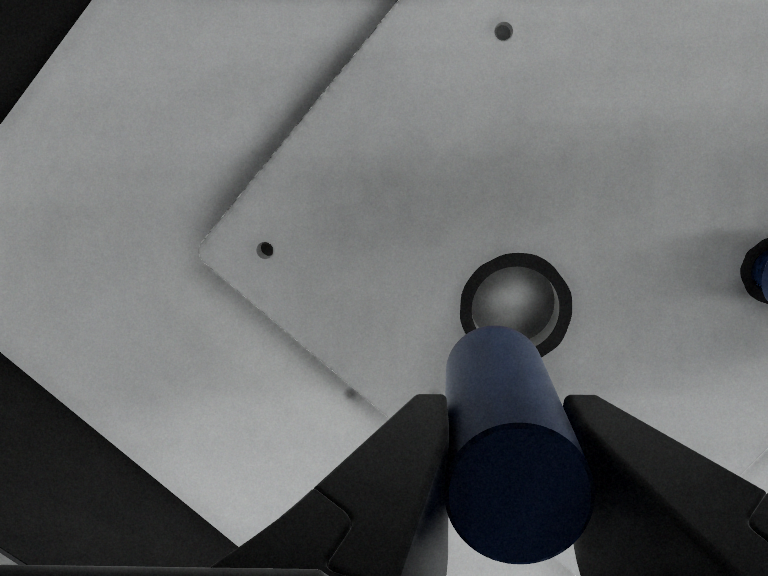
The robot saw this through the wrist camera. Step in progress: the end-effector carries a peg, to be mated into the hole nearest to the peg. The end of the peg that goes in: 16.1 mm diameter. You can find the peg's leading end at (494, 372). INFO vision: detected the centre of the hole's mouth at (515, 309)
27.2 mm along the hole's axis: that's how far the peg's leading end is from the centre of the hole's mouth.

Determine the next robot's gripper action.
Shift the peg 5.8 mm right and 5.1 mm up in the image. Then push it straight in.

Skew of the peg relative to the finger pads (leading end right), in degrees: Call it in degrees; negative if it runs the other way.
+2

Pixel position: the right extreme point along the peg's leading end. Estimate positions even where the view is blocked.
(543, 373)

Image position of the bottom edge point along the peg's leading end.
(493, 419)

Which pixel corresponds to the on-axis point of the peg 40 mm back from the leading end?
(512, 460)

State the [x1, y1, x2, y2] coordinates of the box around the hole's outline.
[471, 266, 560, 352]

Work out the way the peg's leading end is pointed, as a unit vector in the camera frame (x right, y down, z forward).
[0.08, -0.16, 0.98]

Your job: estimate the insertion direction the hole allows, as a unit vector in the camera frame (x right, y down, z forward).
[0.06, -0.17, 0.98]

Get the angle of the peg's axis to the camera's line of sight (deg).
15°

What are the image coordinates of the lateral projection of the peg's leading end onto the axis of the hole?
(530, 343)

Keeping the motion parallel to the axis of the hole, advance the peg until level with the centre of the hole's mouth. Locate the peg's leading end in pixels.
(485, 334)
